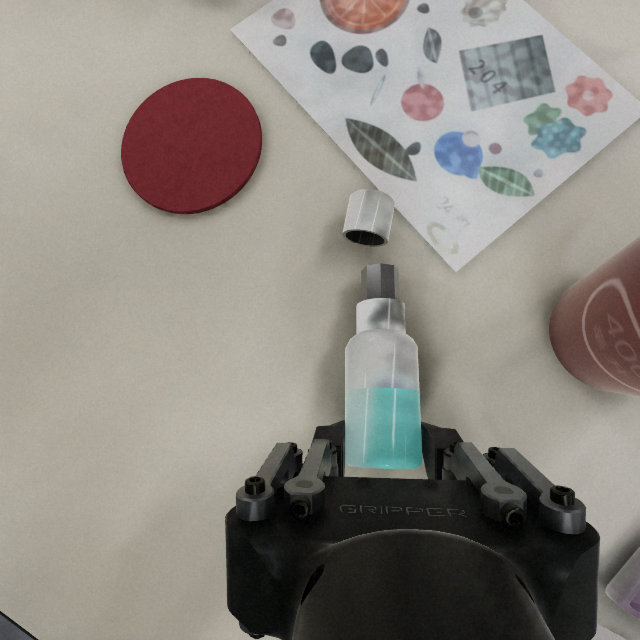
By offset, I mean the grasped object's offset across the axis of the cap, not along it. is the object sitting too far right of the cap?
yes

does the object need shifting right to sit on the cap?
no

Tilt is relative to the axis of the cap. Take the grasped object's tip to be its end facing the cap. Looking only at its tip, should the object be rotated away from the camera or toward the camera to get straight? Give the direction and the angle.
Toward the camera, 7.5°

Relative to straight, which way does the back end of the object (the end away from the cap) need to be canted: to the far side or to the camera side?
Far side

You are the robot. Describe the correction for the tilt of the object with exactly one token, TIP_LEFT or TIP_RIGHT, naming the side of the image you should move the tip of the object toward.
TIP_RIGHT

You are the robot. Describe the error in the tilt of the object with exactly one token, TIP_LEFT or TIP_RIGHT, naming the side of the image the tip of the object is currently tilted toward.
TIP_LEFT

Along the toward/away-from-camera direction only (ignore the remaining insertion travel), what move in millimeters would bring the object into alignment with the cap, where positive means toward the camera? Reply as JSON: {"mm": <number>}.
{"mm": 3}
